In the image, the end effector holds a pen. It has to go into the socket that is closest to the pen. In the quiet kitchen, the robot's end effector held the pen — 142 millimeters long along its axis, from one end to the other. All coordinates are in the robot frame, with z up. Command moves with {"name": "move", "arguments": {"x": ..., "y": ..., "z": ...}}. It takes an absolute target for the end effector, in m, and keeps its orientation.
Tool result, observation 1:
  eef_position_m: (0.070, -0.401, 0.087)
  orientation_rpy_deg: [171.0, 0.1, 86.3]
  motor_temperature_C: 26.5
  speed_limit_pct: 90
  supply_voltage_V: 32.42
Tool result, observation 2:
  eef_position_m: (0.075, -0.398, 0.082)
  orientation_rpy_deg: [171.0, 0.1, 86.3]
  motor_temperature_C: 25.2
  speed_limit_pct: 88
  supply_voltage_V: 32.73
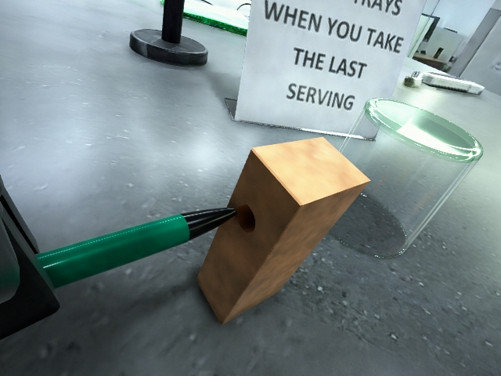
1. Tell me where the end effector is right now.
(0.075, -0.398, 0.082)
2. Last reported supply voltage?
32.73 V
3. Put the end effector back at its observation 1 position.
{"name": "move", "arguments": {"x": 0.070, "y": -0.401, "z": 0.087}}
